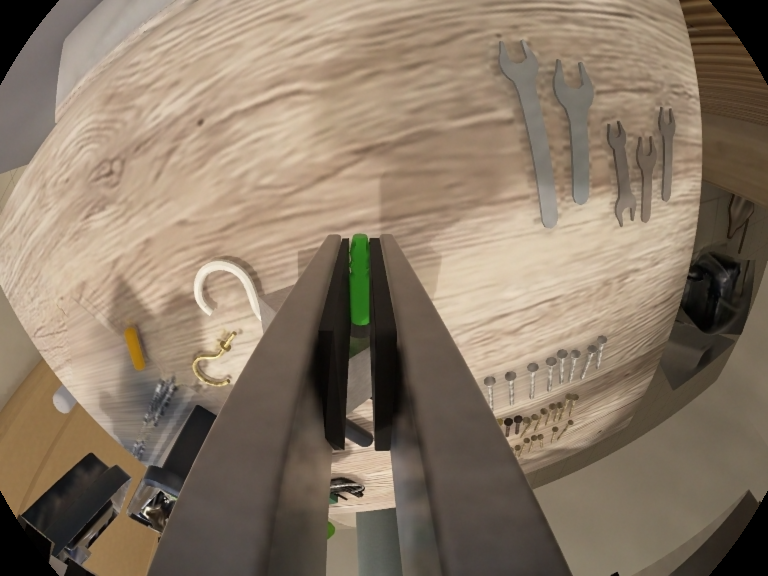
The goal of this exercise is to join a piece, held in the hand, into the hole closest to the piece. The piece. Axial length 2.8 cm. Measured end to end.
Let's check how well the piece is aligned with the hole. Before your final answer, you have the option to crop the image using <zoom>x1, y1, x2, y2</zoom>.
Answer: <zoom>270, 210, 430, 370</zoom>
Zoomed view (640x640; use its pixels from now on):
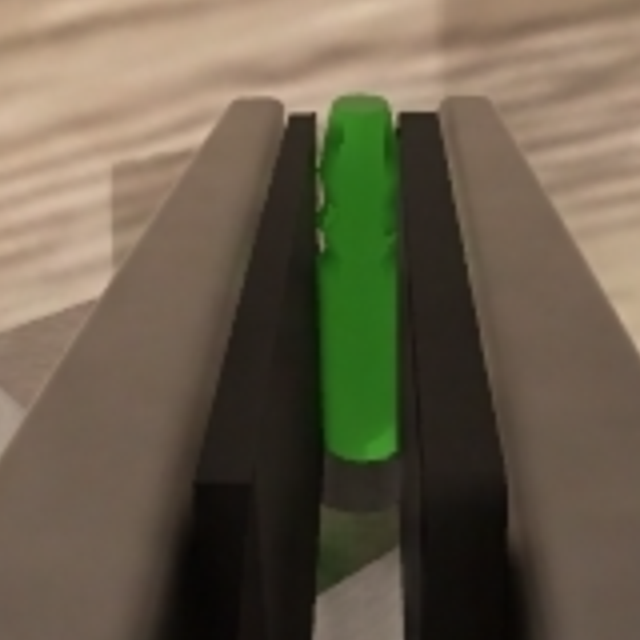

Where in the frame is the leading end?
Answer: [364, 436]

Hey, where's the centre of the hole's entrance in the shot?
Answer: [357, 478]

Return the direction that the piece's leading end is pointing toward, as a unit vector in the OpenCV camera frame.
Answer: [-0.03, 0.87, 0.50]

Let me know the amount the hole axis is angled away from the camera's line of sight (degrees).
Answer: 53 degrees

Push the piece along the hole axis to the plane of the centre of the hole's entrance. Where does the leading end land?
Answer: [361, 478]

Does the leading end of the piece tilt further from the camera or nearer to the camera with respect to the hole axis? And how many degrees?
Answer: further, 1 degree

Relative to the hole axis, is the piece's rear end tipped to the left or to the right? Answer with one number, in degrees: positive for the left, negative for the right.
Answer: +4

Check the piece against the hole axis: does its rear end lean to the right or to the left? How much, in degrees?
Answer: left, 4 degrees
